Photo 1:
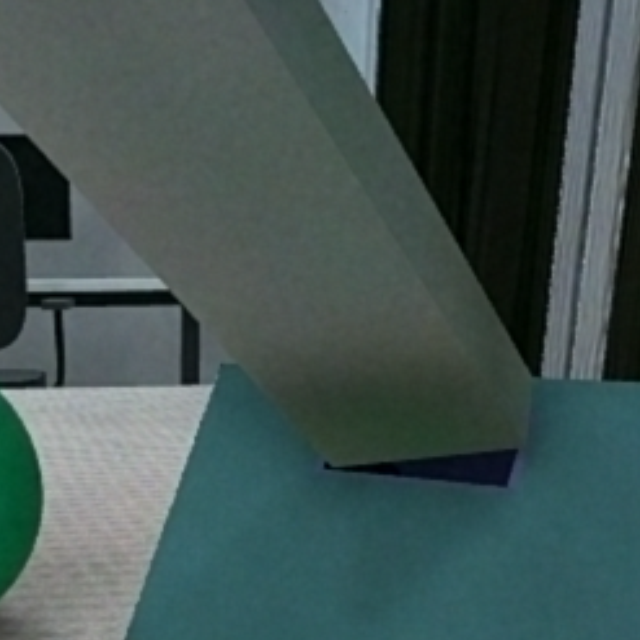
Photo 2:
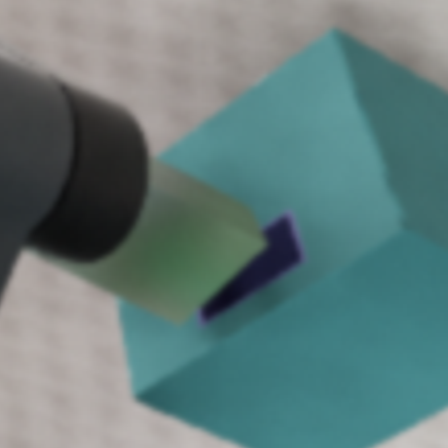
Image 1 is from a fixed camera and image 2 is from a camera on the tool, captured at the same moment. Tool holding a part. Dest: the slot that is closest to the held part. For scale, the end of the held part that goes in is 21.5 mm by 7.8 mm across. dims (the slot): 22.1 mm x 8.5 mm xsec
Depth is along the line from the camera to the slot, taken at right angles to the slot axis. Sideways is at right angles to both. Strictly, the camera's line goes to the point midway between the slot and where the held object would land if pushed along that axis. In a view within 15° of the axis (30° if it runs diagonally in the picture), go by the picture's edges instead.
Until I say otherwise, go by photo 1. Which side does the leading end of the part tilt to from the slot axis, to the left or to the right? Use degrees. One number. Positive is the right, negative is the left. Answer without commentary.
+1

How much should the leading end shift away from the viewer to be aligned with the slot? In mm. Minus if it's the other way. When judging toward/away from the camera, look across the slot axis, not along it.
+1.7

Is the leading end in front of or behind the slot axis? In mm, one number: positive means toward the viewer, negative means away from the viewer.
+1.7

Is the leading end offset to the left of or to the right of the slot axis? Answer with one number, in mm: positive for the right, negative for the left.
+1.8

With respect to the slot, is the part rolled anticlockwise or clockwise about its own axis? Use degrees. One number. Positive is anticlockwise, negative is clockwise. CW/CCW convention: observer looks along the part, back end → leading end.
+11

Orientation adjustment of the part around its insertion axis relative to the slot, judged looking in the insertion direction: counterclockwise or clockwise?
clockwise
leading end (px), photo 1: (429,425)
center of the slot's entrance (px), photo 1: (421,443)
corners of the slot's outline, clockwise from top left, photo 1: (344,403), (529,415), (506,487), (322,469)
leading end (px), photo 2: (215,266)
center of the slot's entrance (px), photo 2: (245,268)
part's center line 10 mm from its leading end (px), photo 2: (170,244)
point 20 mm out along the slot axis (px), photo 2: (154,224)
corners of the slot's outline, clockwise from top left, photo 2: (193,276), (288,213), (302,261), (203,323)
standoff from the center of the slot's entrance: 4.5 mm
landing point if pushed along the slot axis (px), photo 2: (235,276)
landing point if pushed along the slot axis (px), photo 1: (442,443)

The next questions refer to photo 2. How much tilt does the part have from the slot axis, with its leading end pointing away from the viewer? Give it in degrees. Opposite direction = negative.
0
